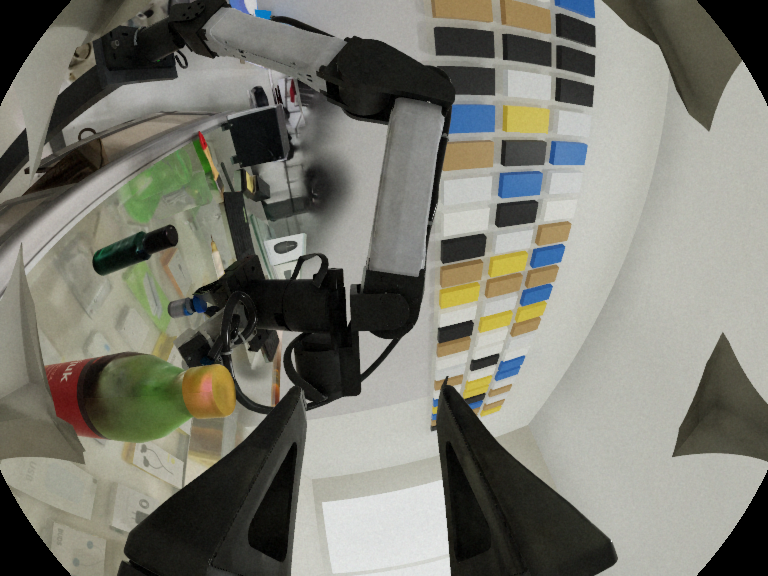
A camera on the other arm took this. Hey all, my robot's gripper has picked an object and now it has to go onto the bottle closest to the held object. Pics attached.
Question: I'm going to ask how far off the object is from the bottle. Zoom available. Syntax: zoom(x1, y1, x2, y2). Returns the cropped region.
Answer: zoom(140, 240, 240, 340)
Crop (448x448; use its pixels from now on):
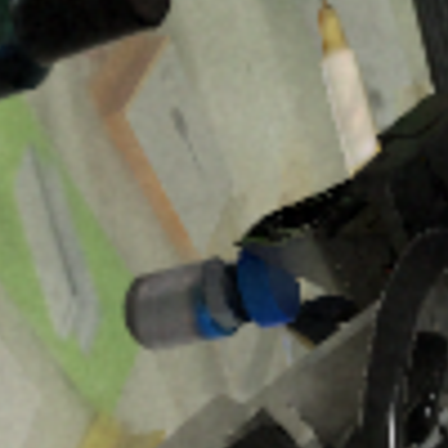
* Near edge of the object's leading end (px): [239, 290]
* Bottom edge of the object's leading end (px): [267, 328]
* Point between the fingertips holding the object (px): [275, 274]
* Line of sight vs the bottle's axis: 57.5°
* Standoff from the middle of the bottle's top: 9 mm
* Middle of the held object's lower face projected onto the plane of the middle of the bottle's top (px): [234, 291]
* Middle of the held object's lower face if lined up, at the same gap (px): [261, 287]

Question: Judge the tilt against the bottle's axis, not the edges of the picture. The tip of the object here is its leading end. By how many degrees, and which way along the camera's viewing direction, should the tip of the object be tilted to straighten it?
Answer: 7.2° away from the camera

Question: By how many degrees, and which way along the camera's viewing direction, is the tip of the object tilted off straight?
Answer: 7.2° toward the camera

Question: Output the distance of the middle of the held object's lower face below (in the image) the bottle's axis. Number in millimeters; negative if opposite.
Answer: -1

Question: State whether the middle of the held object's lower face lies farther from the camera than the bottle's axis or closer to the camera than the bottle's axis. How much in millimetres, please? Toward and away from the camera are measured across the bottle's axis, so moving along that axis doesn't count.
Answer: Unclear from this view: somewhere between 11 mm closer and 1 mm farther. I'd look again from closer, or from another side.
